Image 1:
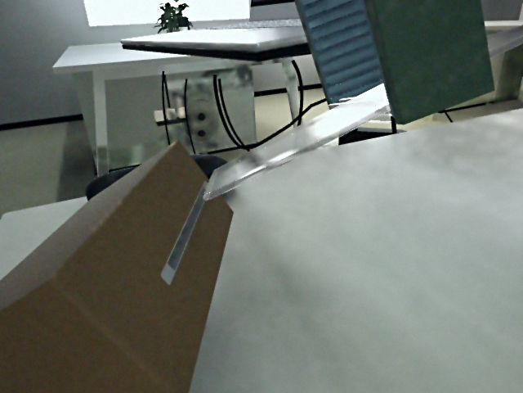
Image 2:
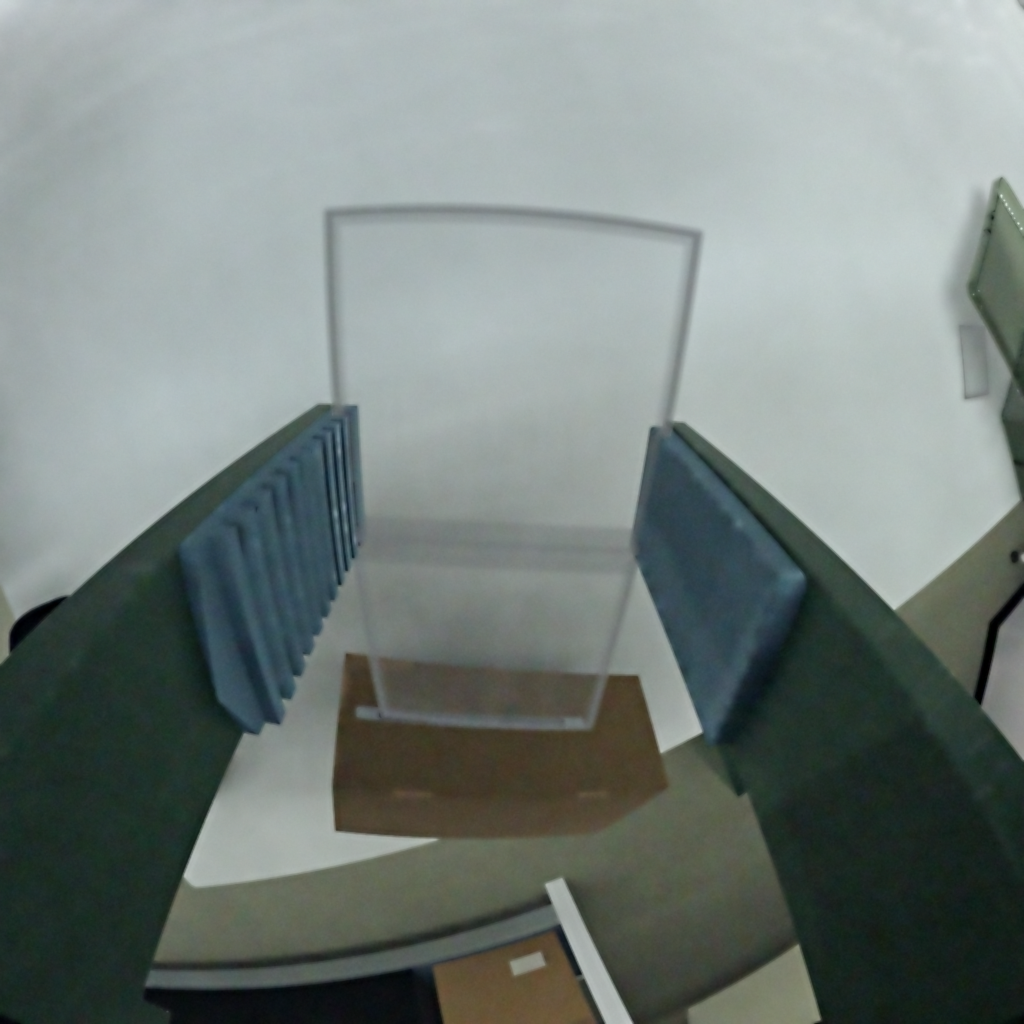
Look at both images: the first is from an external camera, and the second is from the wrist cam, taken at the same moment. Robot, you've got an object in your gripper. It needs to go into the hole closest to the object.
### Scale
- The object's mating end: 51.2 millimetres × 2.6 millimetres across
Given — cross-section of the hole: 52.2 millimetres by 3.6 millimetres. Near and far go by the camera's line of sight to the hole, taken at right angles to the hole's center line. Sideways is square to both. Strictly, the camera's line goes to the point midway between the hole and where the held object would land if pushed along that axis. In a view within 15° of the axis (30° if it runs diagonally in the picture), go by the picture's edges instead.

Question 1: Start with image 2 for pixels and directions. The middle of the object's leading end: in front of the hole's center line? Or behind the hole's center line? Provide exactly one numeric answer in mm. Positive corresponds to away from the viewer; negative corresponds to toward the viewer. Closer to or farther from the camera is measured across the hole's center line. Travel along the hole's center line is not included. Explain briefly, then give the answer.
Image 2: leading end at [486, 725], hole at [475, 721]
Image 1: leading end at [209, 182], hole at [191, 221]
Let g be the gap along the axis, d the offset away from image 2's camera, and s the offset to the right in image 2
s ≈ 3.0 mm
In image 2 it looks 0.3 mm out along the axis: 0.49 g + 0.87 d - 0.02 s = 0.3
In image 1 it looks 11.2 mm out along the axis: 0.89 g - 0.09 d - 0.44 s = 11.2
Solving: g = 13.3 mm, d = -7.1 mm
=> -7.1
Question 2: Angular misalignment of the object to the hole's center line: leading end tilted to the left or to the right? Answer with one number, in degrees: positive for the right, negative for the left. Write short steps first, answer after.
Leading end at [486, 725]
50 mm back along its center line: [494, 563]
If it were straight, that would be at [559, 594]
The difference has a component of 73.3 px to the left
At about 5.87 px/mm, that's 73.3 / 5.87 = 12.5 mm
Its rear end leans asin(12.5 / 50) = 14° that way, so its leading end points to the right
=> 14
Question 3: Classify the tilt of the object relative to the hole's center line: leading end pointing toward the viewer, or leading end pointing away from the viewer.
Toward
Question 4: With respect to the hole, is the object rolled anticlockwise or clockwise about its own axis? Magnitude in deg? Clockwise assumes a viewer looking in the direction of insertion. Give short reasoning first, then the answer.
Across its leading end, its midline runs from [383, 716] to [589, 728]
Matched to the hole, that would run from [382, 727] to [587, 717]
So it's rolled about 8° clockwise
=> 8° clockwise
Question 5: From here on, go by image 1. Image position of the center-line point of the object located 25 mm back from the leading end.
[278, 148]
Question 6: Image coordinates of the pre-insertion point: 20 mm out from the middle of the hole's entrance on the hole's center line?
[239, 192]
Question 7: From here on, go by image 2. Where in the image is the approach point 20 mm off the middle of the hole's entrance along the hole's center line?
[494, 685]
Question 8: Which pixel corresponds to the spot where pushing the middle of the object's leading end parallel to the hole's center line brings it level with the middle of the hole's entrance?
[474, 746]
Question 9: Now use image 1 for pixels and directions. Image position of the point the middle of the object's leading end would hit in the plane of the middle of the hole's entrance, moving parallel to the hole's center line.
[177, 202]
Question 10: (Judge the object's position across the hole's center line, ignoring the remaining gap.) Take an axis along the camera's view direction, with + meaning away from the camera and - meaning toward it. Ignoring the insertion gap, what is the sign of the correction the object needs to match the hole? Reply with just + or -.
+
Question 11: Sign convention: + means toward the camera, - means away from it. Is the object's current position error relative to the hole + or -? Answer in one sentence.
The error is +.
